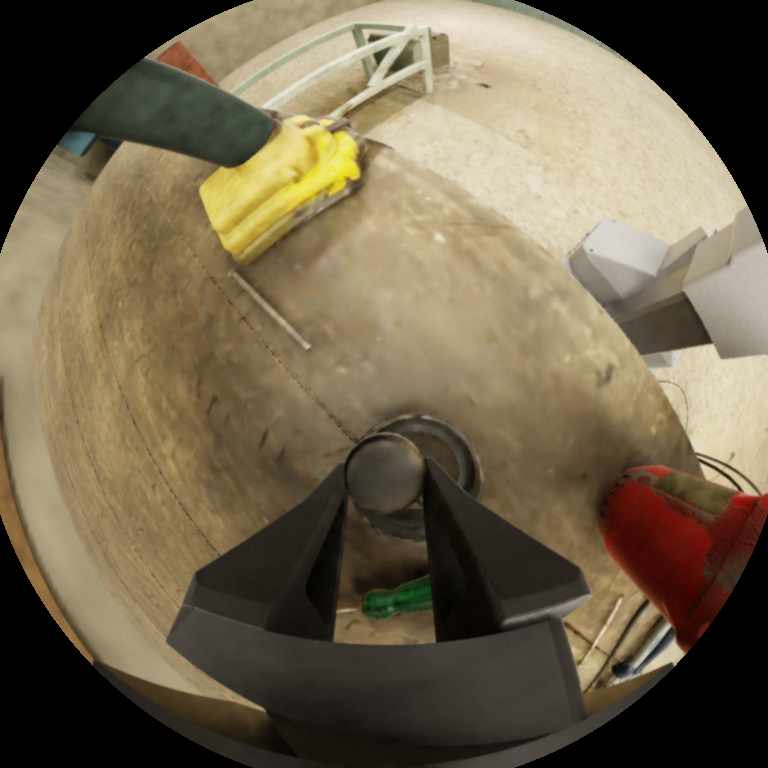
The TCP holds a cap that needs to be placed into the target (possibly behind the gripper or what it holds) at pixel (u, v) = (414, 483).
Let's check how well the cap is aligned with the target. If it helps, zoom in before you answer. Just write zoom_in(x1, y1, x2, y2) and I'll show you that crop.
zoom_in(250, 310, 580, 640)
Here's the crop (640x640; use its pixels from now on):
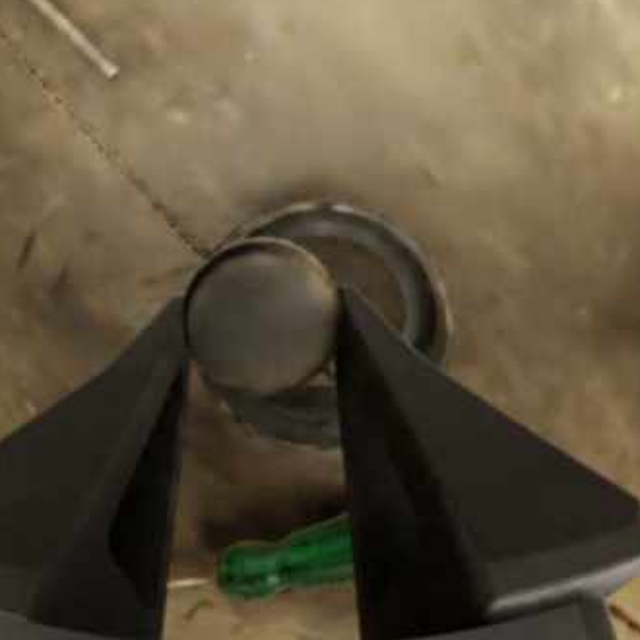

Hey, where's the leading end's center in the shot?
[262, 310]

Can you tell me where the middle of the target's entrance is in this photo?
[318, 336]

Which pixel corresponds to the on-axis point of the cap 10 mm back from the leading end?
[262, 323]

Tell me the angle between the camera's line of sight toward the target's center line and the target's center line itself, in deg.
19.6°

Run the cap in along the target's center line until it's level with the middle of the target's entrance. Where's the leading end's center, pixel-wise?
[269, 297]

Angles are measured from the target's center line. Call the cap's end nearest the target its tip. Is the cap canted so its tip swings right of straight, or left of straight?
Left

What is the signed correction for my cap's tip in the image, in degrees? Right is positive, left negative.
8.6°

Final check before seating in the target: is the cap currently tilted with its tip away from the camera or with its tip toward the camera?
It is tilted with its tip 4.5° away from the camera.

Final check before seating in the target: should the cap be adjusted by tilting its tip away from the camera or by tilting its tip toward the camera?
It should be adjusted by tilting its tip 4.5° toward the camera.

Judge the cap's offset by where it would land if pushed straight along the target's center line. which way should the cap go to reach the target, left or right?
right

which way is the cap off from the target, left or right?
left

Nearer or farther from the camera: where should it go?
farther

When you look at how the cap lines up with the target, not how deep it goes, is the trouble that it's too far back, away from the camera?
No
